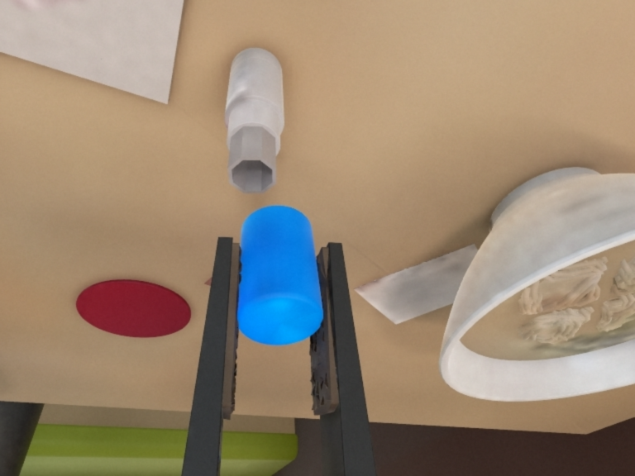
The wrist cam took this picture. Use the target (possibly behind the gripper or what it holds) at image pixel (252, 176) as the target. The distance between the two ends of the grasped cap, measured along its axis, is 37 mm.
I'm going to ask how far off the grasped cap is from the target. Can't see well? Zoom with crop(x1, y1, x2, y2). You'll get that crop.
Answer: crop(100, 110, 370, 380)
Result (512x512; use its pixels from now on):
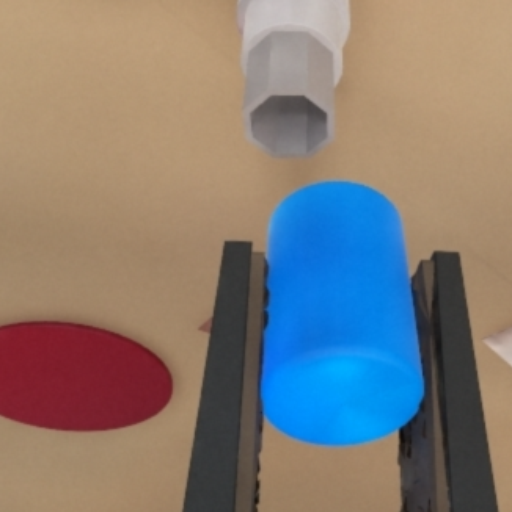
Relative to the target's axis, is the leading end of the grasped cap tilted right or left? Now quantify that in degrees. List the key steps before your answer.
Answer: Leading end at (336,232)
30 mm back along its center line: (341,364)
If it were straight, that would be at (338,376)
The difference has a component of 2.2 px right
At about 6.56 px/mm, that's 2.2 / 6.56 = 0.3 mm
Its rear end leans asin(0.3 / 30) = 1° that way, so its leading end points left
So: 1 deg left
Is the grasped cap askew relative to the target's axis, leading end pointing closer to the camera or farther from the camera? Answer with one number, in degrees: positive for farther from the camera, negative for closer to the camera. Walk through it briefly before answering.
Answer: If it were straight, the grasped cap would be seen about 48° from end-on
It's seen about 42° from end-on
Its rear end leans 48 - 42 = 6° closer to the camera, so its leading end points farther from the camera
So: +6
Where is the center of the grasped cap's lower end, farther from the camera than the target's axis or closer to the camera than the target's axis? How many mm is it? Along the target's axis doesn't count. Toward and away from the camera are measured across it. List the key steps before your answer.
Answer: Leading end at (336,232), target at (289,125)
Gap along the axis ≈ 25.6 mm
Pushed straight on, it lands at (334,137)
Its miss has a component of 11.0 px farther from the camera
Scale that way ≈ 3.83 px/mm
Offset = 11.0 / 3.83 = 2.9 mm
So: 2.9 mm farther
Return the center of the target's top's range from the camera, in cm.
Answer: 15.6 cm
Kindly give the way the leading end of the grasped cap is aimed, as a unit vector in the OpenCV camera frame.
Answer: [-0.10, -0.68, 0.72]
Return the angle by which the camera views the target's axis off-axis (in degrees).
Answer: 40
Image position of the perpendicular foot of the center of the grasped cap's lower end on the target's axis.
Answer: (285,220)
